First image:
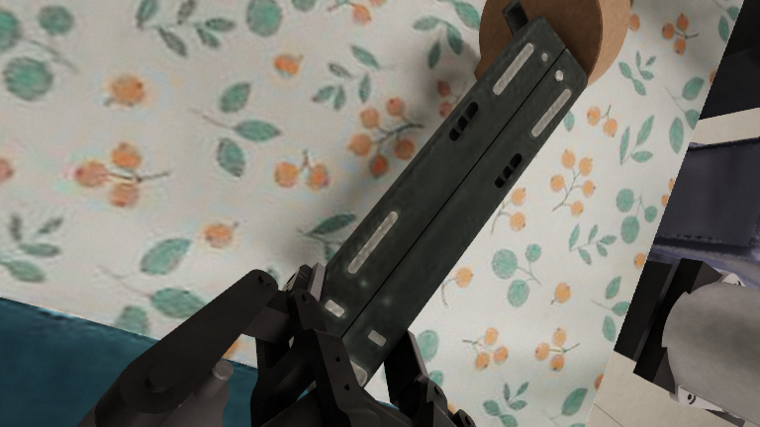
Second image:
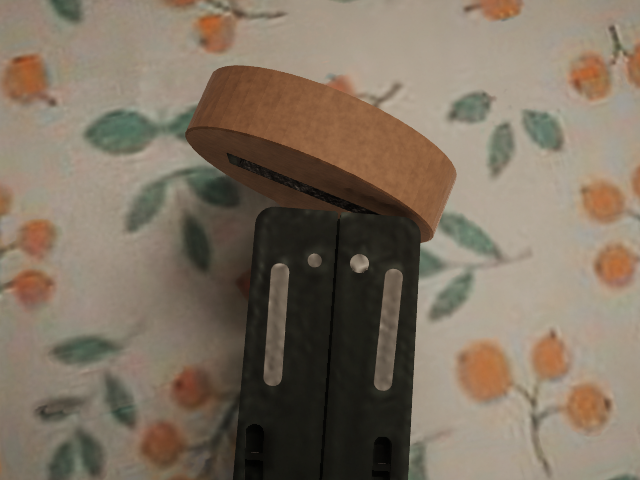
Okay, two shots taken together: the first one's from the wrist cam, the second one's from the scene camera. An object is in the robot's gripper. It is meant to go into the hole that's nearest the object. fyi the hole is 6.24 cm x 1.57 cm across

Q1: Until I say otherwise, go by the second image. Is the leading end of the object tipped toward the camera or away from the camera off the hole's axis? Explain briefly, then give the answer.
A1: If it were straight, the object would be seen about 79° from end-on
It's seen about 77° from end-on
Its tail end leans 79 - 77 = 2° toward the camera, so its leading end points away from the camera
Answer: away

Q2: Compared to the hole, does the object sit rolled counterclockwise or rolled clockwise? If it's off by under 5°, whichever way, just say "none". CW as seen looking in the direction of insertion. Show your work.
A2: Across its leading end, its midline runs from (264, 209) to (411, 221)
Matched to the hole, that would run from (264, 210) to (411, 220)
So it's rolled about 1° clockwise
Answer: none

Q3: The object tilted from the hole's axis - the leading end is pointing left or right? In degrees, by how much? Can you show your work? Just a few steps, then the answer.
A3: Leading end at (338, 215)
50 mm back along its center line: (329, 349)
If it were straight, that would be at (286, 339)
The difference has a component of 42.6 px right
At about 2.74 px/mm, that's 42.6 / 2.74 = 15.5 mm
Its tail end leans asin(15.5 / 50) = 18° that way, so its leading end points left
Answer: left, 18°

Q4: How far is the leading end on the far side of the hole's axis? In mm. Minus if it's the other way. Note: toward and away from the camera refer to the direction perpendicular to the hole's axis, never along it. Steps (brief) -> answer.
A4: The second image: leading end at (338, 215), hole at (307, 189)
The first image: leading end at (557, 52), hole at (528, 45)
Let g be the gap along the axis, d the offset away from the second image's camera, and s the offset to the right in the second image
s ≈ 14.8 mm
In the second image it looks 4.4 mm out along the axis: 0.98 g + 0.2 d = 4.4
In the first image it looks -14.5 mm out along the axis: 0.68 g + 0.74 d - 0.02 s = -14.5
Solving: g = 10.3 mm, d = -28.7 mm
Answer: -28.7
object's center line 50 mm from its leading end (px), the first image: (518, 102)
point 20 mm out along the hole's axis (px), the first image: (509, 56)
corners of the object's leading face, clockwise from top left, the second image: (264, 205), (414, 217), (409, 224), (264, 213)
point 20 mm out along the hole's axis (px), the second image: (288, 234)
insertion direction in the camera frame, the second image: [0.38, -0.91, 0.16]
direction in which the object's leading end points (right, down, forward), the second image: [0.07, -0.98, 0.19]
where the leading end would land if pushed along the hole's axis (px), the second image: (348, 190)
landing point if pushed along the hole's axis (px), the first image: (567, 46)
